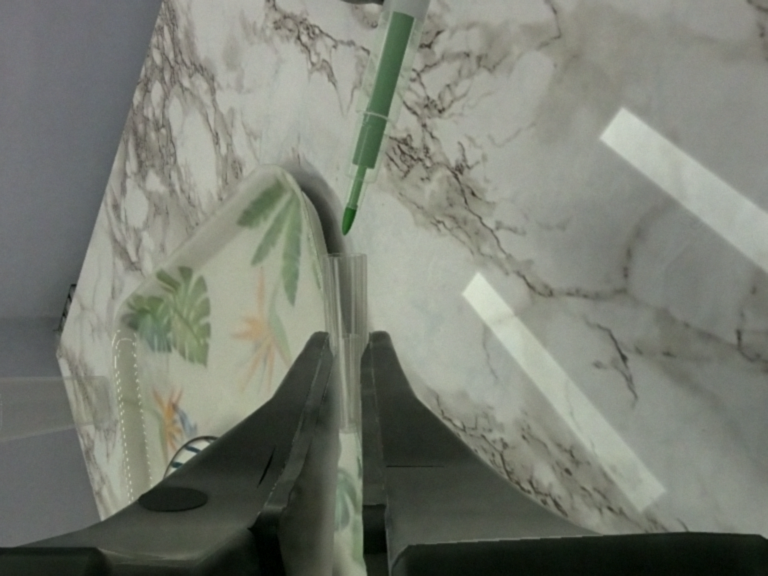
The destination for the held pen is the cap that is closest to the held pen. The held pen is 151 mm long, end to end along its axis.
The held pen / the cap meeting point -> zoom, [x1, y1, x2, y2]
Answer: [260, 150, 410, 300]
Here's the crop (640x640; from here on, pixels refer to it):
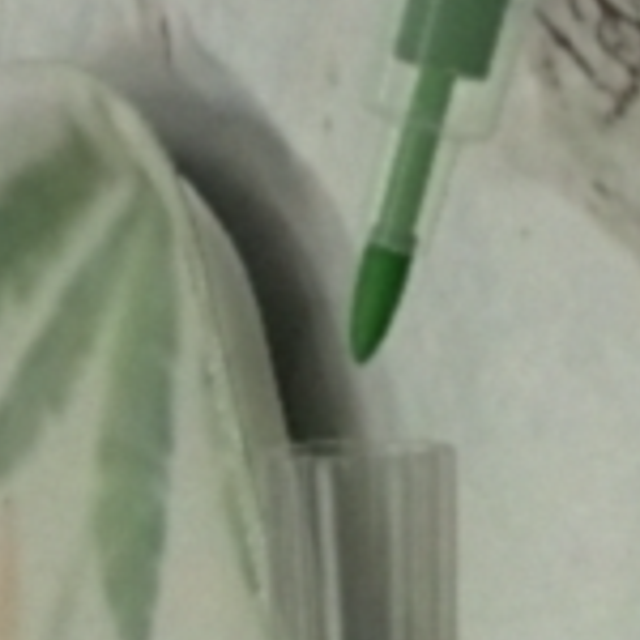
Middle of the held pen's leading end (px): (358, 365)
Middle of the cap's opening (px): (358, 449)
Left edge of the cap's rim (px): (278, 451)
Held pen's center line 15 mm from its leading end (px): (434, 86)
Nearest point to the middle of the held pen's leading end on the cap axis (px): (356, 363)
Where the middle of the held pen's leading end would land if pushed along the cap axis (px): (361, 451)
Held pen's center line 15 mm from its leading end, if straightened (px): (350, 74)
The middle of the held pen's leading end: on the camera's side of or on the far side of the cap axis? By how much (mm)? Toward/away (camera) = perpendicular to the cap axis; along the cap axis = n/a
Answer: Unclear from this view: somewhere between 12.0 mm to the camera's side and 0.0 mm. A closer look or another angle would help.
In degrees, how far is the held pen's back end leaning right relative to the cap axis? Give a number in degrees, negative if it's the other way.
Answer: 17
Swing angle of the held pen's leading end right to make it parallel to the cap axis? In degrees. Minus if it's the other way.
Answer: 17
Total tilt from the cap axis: 17°
